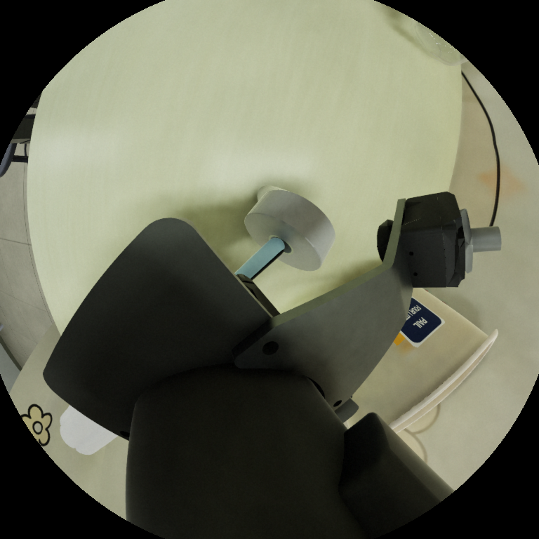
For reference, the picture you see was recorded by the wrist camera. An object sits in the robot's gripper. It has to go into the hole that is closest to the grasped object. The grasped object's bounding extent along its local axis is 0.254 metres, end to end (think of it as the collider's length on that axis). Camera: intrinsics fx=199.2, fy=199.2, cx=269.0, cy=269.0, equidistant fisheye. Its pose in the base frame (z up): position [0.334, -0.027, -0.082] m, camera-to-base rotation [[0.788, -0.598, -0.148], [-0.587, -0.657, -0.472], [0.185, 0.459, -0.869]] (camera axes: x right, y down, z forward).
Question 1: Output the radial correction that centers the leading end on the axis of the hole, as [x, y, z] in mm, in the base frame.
[-3.4, -5.6, -7.2]

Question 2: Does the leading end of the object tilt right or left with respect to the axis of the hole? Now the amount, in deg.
13 deg right

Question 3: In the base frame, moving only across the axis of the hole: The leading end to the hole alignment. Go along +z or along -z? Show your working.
Move right ≈ 1.0 mm, along [0.31, -0.87, 0.39]
Move to the far side ≈ 9.7 mm, along [-0.38, -0.49, -0.79]
z: 1.0 × 0.39 + 9.7 × -0.79 = -7.3 mm
So: -z

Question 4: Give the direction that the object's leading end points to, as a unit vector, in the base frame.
[0.91, -0.12, -0.40]

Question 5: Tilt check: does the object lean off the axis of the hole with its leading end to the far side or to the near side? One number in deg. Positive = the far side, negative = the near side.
2

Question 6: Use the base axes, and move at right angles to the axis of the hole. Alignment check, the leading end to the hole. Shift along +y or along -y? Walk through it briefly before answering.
Move right ≈ 1.0 mm, along [0.31, -0.87, 0.39]
Move to the far side ≈ 9.7 mm, along [-0.38, -0.49, -0.79]
y: 1.0 × -0.87 + 9.7 × -0.49 = -5.6 mm
So: -y

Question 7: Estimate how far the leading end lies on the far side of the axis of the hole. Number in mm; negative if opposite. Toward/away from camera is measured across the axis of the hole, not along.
-9.7

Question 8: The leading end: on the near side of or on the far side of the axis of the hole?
near side

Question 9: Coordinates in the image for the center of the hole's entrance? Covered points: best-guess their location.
[280, 245]

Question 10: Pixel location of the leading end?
[281, 241]

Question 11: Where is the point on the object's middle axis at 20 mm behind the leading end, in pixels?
[261, 259]

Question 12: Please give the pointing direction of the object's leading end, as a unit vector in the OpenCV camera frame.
[0.71, -0.65, 0.27]

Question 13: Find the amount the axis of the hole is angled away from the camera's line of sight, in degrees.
68

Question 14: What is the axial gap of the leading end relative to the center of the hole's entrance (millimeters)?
1.1

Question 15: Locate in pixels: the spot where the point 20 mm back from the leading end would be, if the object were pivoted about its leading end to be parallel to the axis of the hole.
[266, 263]
